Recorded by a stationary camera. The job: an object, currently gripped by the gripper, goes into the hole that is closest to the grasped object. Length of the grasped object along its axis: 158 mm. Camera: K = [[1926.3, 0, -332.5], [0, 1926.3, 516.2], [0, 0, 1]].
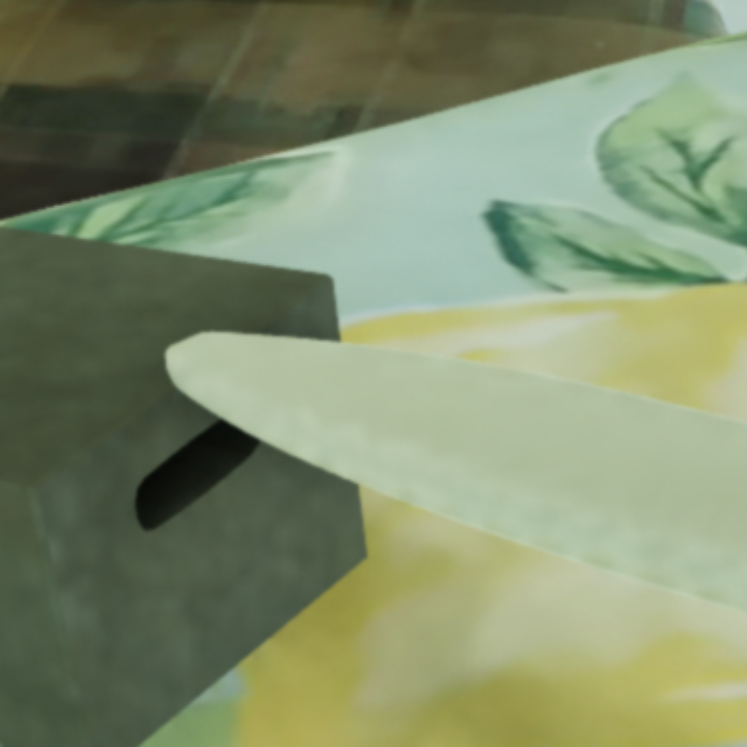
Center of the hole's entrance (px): [200, 465]
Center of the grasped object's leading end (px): [172, 352]
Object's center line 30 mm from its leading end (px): [605, 478]
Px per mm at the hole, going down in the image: 15.0
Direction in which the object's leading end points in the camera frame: [-0.53, -0.28, 0.80]
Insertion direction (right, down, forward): [-0.60, -0.22, 0.77]
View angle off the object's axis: 48°
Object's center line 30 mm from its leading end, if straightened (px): [637, 444]
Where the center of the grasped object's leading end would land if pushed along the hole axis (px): [159, 350]
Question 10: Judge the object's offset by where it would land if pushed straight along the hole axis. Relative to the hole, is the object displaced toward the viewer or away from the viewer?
Toward the viewer
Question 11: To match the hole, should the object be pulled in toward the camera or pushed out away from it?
Pushed out
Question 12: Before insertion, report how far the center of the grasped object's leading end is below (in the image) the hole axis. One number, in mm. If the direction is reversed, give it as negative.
-6.7
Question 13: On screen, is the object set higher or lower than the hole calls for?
higher
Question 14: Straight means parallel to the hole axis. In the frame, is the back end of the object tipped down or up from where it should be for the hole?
down
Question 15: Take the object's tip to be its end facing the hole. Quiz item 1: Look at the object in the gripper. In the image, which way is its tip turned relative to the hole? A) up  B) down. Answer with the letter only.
A
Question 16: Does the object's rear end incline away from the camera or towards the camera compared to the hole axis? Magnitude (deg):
Towards, 4°
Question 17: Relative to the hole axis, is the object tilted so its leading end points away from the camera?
Yes
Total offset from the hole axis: 9.9 mm
